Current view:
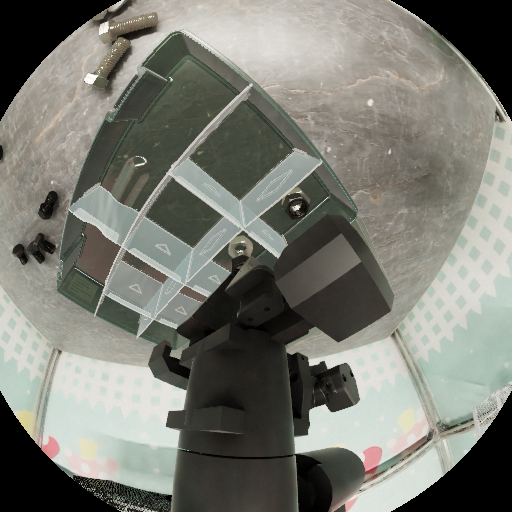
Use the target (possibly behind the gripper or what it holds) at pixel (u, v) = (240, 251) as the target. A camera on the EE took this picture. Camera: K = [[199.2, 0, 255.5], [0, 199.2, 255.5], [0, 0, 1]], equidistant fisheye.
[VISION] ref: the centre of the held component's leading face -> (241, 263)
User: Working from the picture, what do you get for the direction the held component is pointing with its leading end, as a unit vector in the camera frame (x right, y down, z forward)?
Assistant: [-0.14, -0.66, 0.74]

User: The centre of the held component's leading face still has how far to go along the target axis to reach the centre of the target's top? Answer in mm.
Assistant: 15.7 mm

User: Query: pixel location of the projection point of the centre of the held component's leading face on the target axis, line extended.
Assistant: (241, 261)

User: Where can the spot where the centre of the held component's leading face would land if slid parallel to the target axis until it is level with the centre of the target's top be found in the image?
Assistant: (240, 253)

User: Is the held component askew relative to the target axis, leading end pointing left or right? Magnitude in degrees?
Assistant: Left, 1°

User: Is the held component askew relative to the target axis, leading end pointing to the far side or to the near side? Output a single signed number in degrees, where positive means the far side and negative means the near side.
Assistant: -3
